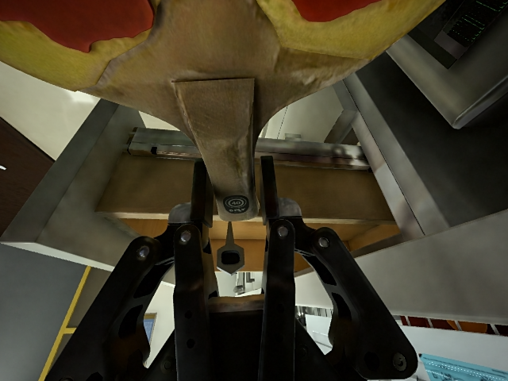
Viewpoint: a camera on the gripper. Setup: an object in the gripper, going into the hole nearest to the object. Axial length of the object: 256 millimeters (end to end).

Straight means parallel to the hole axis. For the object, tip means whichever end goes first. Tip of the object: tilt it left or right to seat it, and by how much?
Left by 6°
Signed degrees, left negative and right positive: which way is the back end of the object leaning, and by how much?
-6°
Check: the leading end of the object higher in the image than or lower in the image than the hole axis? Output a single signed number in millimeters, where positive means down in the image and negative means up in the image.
1.0
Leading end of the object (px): (239, 207)
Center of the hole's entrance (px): (230, 257)
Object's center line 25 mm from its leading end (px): (236, 192)
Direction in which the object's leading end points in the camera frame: [-0.01, 0.52, 0.86]
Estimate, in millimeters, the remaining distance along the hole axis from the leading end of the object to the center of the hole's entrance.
Hard to tell from nearly end-on: roughly 182 to 218 mm. A side view would settle it.
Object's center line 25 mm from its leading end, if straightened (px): (240, 192)
